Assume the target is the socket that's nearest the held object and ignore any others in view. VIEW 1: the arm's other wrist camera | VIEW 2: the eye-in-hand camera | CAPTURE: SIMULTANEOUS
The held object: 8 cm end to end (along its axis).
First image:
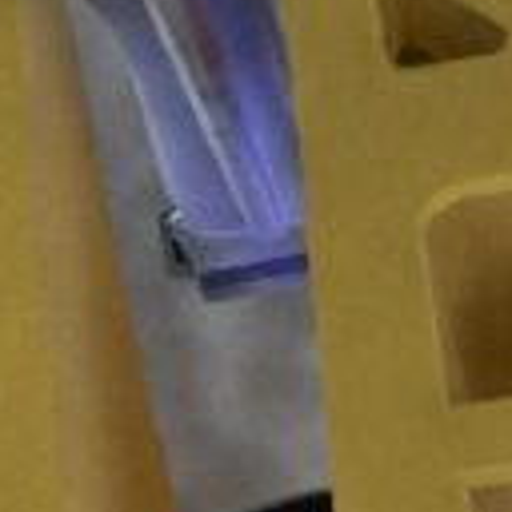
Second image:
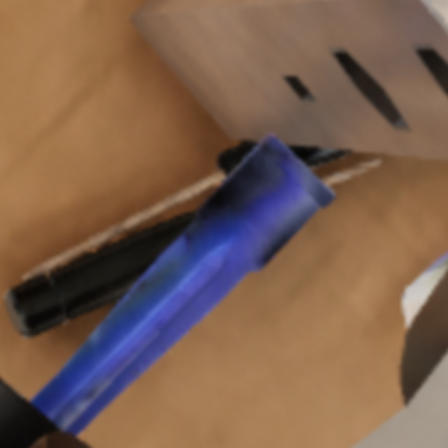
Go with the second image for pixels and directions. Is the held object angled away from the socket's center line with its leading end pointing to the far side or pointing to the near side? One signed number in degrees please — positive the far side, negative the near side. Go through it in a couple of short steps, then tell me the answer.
If it were straight, the held object would be seen about 73° from end-on
It's seen about 90° from end-on
Its rear end leans 90 - 73 = 17° to the far side, so its leading end points to the near side
Answer: -17

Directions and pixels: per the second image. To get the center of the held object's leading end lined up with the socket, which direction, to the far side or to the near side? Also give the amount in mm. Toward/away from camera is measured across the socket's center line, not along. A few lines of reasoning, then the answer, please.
Leading end at [304, 163], socket at [371, 89]
Gap along the axis ≈ 13.9 mm
Pushed straight in, it lands at [376, 87]
Its miss has a component of 5.5 px to the near side
Scale that way ≈ 2.76 px/mm
Offset = 5.5 / 2.76 = 2.0 mm
Answer: Far side, 2.0 mm
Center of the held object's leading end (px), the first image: [292, 265]
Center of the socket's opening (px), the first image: [272, 232]
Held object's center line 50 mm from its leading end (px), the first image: [185, 11]
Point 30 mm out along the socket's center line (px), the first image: [291, 237]
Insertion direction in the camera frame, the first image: [0.09, 0.03, 1.00]
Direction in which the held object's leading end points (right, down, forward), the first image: [0.22, 0.29, 0.93]
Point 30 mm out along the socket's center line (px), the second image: [212, 256]
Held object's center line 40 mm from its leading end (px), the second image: [80, 394]
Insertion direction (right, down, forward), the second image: [0.70, -0.66, 0.27]
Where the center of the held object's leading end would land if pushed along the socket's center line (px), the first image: [283, 260]
